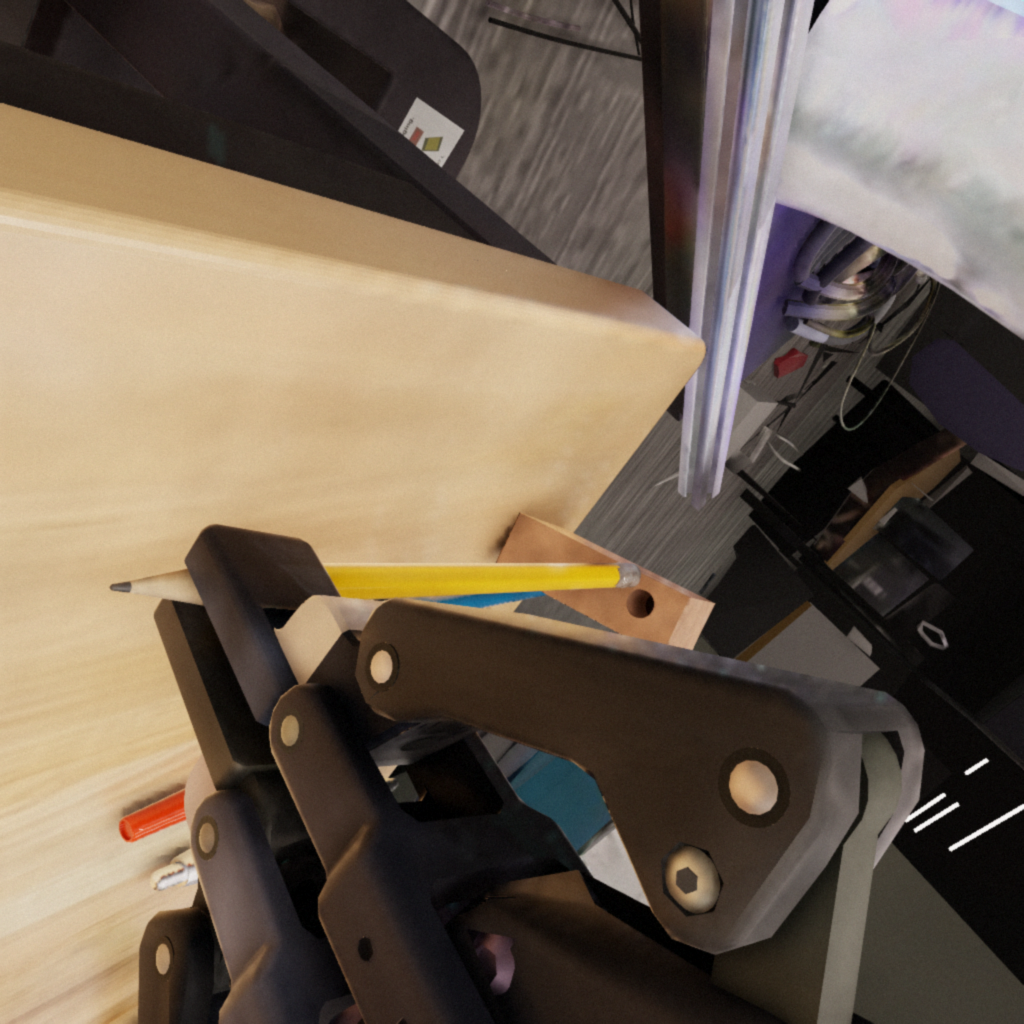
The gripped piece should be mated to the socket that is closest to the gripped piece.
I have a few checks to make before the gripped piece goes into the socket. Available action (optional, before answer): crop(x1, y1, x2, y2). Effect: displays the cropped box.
crop(550, 520, 690, 660)
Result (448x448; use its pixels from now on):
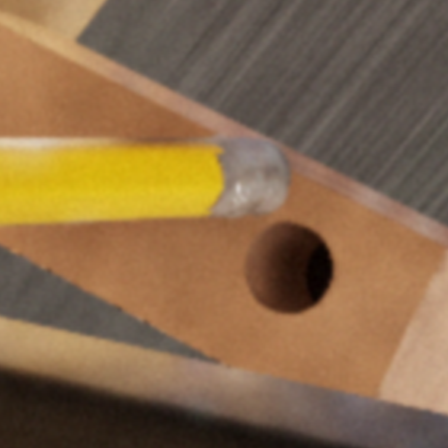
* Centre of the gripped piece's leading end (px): (255, 176)
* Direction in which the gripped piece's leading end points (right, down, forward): [0.55, 0.05, 0.83]
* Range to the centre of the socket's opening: 29.3 cm
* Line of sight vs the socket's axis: 14°
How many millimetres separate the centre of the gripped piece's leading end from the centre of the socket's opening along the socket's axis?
Hard to tell from nearly end-on: probably 0 to 23 mm. A look from the side would settle it.
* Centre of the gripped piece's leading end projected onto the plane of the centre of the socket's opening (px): (284, 184)
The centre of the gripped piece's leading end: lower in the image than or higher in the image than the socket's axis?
Higher
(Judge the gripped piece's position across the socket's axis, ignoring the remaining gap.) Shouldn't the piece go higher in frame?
No
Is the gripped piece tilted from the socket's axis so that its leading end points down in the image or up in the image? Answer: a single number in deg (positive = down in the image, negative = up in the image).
-4
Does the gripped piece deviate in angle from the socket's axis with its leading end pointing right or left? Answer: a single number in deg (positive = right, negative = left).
11
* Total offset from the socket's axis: 8.6 mm
